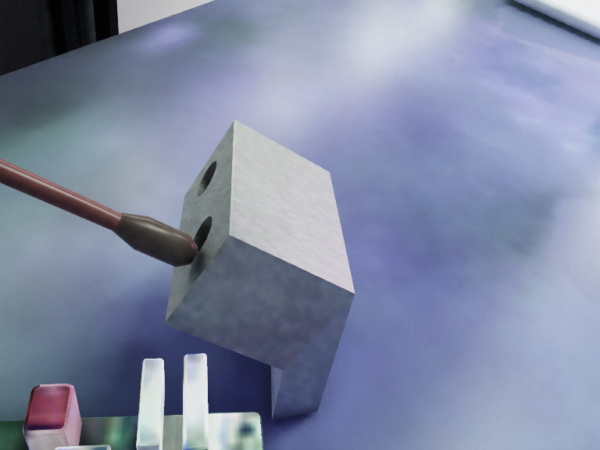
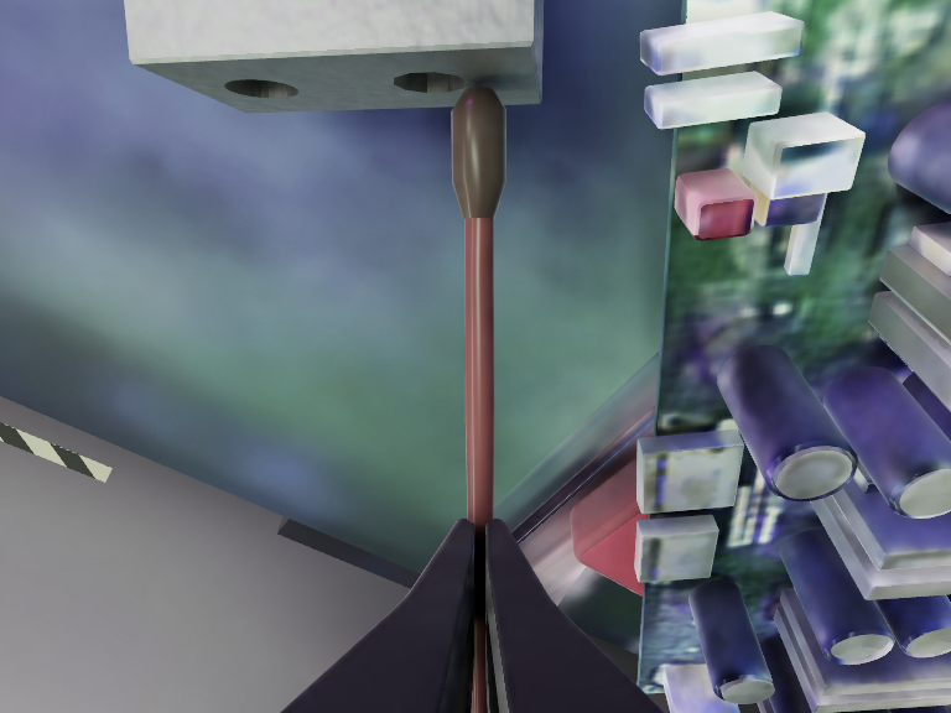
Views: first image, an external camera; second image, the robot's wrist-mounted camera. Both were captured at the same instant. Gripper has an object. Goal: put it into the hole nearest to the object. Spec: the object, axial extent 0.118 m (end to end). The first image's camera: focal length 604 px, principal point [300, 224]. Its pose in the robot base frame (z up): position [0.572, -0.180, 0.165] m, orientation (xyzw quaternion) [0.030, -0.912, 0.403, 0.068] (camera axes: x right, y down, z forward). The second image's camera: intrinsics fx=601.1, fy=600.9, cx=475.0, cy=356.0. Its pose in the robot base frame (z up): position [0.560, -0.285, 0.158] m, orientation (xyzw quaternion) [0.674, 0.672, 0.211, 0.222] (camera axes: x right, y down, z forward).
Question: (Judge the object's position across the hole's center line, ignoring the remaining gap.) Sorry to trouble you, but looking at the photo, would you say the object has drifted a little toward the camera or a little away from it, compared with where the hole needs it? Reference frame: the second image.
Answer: toward
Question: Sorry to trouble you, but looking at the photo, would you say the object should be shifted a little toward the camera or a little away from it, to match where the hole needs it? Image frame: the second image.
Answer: away
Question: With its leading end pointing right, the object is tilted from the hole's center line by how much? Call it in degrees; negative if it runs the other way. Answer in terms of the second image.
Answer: 0
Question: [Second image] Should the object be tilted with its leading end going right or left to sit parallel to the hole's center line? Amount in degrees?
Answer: 0°
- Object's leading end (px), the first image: [192, 255]
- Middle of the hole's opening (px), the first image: [200, 236]
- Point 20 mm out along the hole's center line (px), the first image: [129, 203]
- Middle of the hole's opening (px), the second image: [430, 83]
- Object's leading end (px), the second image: [478, 91]
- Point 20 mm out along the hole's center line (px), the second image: [431, 211]
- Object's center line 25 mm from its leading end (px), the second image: [479, 249]
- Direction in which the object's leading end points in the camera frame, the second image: [-0.01, -0.98, -0.17]
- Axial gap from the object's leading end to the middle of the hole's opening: 1.3 mm
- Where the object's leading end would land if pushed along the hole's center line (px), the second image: [478, 82]
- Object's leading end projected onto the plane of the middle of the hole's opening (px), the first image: [197, 257]
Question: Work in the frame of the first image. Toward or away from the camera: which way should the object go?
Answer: Away from the camera
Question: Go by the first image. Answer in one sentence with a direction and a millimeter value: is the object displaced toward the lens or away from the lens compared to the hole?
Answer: It is displaced 5.8 mm toward the lens.
